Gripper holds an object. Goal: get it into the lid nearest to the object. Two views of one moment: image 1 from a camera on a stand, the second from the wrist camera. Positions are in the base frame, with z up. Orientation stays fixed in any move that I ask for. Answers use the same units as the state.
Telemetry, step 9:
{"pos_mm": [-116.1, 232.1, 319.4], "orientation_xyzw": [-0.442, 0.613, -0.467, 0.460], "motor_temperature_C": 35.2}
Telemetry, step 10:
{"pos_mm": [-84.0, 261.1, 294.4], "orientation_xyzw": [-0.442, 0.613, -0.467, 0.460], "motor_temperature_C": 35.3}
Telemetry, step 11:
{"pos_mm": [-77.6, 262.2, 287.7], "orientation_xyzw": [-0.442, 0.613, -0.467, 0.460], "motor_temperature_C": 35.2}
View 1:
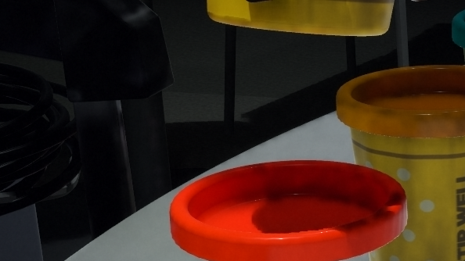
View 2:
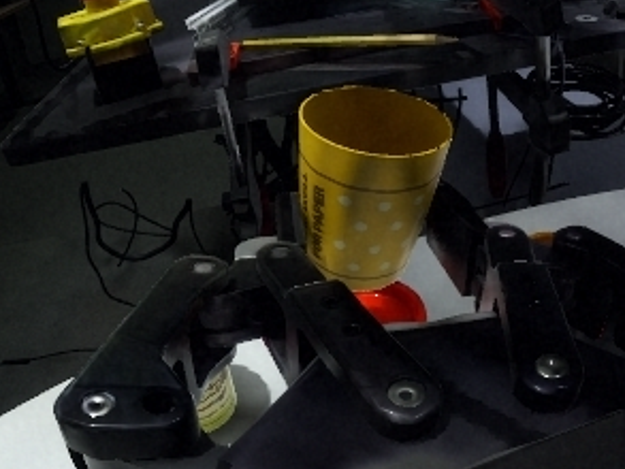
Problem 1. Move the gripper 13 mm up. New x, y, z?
[-77.6, 262.2, 300.7]

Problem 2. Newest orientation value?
[-0.442, 0.613, -0.467, 0.460]
